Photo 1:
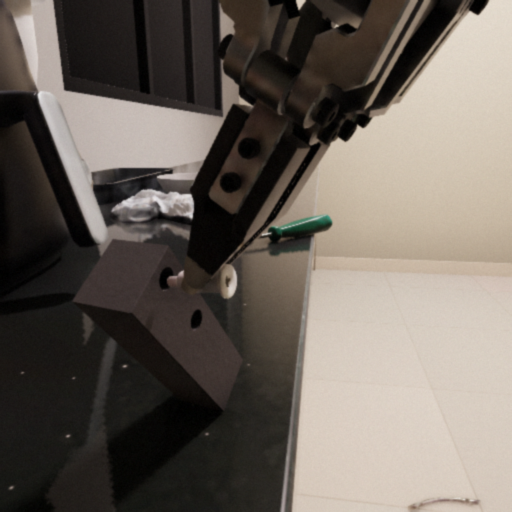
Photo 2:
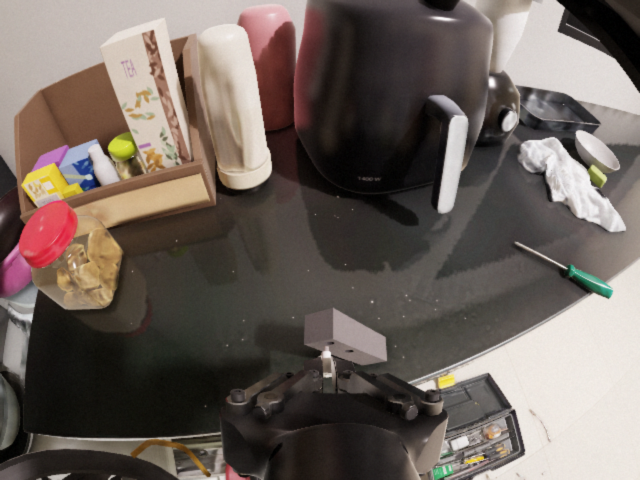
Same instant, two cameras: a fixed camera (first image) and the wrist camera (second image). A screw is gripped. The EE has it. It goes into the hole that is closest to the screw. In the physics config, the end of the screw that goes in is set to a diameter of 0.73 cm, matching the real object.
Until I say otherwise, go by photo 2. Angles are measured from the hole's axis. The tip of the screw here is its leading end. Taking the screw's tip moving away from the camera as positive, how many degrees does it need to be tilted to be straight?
-8°
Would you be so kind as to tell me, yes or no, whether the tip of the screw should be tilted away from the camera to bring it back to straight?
No
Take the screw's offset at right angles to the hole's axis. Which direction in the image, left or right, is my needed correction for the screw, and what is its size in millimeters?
Right, 2 mm
